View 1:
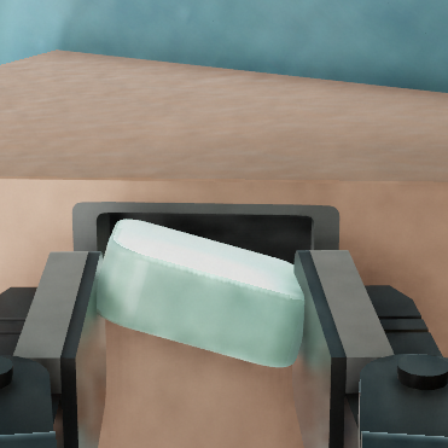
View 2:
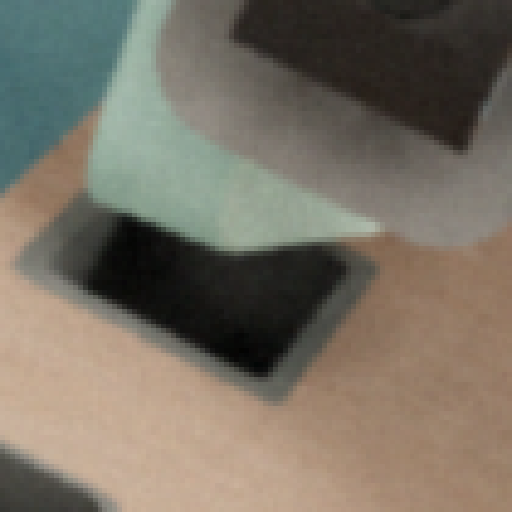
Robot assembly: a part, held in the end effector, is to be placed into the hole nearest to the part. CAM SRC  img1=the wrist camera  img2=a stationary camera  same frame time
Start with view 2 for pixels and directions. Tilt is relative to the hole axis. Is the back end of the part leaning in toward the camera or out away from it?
away
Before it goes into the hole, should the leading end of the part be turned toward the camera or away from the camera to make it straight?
away
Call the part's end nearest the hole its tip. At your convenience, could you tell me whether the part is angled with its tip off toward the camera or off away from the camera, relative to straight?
Toward
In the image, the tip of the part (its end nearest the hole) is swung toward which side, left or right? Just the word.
right
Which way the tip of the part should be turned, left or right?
It should be turned to the left.
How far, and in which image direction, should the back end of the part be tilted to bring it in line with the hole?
9° to the right
